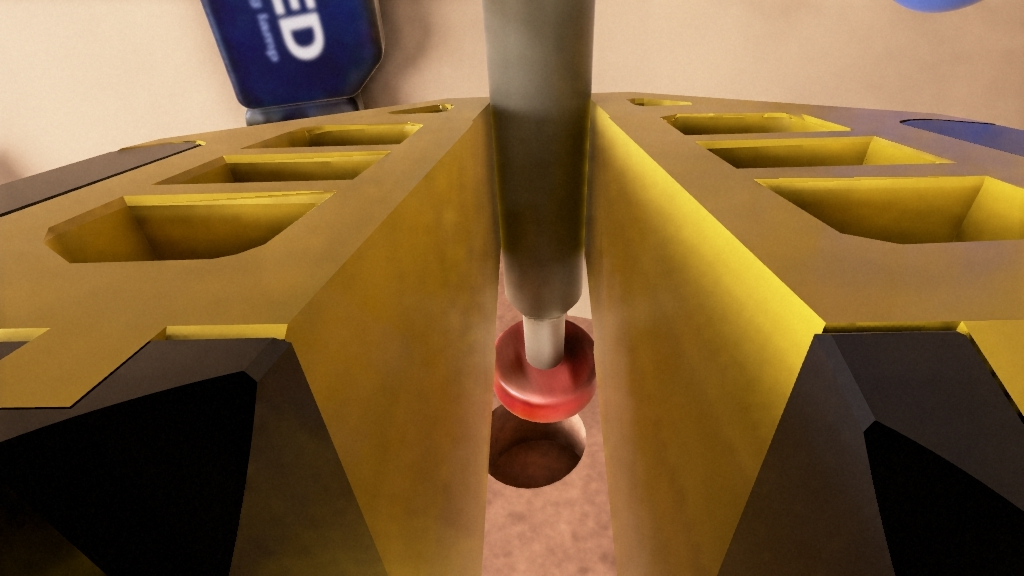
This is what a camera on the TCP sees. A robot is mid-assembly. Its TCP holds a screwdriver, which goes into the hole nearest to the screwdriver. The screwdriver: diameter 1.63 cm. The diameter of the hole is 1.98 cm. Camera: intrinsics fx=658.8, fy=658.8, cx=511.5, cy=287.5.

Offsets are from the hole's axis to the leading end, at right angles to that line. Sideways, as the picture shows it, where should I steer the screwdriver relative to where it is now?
Further left

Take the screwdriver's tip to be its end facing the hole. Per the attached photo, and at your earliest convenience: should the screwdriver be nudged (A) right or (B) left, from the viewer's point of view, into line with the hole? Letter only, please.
B

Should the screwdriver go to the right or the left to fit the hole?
It should go to the left.

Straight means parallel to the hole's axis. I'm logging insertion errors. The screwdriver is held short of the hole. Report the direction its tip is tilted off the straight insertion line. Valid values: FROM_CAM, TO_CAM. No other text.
FROM_CAM

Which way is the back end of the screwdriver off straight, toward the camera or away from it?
Toward the camera, by 5°.

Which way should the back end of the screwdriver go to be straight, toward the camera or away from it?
Away from the camera, by 5°.

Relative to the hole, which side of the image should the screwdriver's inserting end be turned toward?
Right

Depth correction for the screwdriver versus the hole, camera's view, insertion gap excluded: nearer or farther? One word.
farther
